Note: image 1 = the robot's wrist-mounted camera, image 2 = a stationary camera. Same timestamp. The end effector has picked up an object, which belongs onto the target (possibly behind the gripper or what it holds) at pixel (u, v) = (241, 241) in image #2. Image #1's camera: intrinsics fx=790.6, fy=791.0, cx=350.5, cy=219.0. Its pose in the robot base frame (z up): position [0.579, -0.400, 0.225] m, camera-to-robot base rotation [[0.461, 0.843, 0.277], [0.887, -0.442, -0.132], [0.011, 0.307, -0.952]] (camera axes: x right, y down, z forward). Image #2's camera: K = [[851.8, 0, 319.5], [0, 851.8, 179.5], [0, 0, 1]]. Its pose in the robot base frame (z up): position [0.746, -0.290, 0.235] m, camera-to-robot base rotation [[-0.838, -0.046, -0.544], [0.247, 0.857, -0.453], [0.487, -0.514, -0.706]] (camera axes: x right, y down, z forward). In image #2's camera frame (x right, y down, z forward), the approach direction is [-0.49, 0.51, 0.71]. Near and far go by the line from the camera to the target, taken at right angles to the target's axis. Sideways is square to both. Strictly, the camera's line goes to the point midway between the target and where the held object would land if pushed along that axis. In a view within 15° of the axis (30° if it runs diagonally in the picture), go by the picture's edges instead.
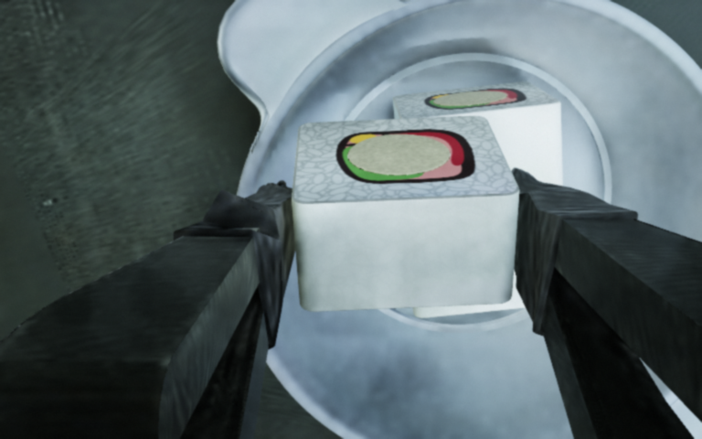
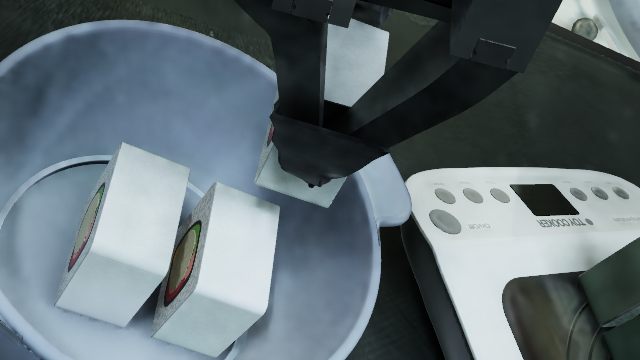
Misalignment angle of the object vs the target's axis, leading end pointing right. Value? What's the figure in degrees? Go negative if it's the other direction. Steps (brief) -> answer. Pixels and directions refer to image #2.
Leading end at [251, 172]
10 mm back along its center line: [261, 151]
If it were straight, that would be at [266, 153]
The difference has a component of 5.4 px left
At about 3.48 px/mm, that's 5.4 / 3.48 = 1.6 mm
Its tail end leans asin(1.6 / 10) = 9° that way, so its leading end points right
Final answer: +9

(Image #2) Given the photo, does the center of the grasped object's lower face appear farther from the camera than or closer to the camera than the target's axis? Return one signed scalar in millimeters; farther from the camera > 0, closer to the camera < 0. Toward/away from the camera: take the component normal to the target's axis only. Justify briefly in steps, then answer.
Image #2: leading end at [251, 172], target at [241, 241]
Image #1: leading end at [389, 177], target at [483, 156]
Let g be the gap along the axis, d the offset away from image #2's camera, and s the offset to the right in image #2
s ≈ -11.1 mm
In image #2 it looks 17.2 mm out along the axis: 0.62 g + 0.78 d + 0.03 s = 17.2
In image #1 it looks -8.9 mm out along the axis: 0.29 g - 0.8 d - 0.52 s = -8.9
Solving: g = 3.6 mm, d = 19.6 mm
Final answer: +19.6
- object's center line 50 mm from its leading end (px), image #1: [408, 295]
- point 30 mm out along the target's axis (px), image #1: [509, 191]
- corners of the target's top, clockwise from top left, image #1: [402, 119], [558, 101], [561, 191], [411, 208]
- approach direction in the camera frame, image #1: [-0.01, -0.31, 0.95]
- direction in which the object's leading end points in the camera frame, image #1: [-0.02, -0.46, 0.89]
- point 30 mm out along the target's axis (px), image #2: [290, 188]
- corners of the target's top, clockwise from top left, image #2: [216, 179], [281, 204], [269, 308], [196, 284]
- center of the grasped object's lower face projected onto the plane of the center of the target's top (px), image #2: [246, 178]
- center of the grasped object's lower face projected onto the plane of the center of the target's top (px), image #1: [388, 173]
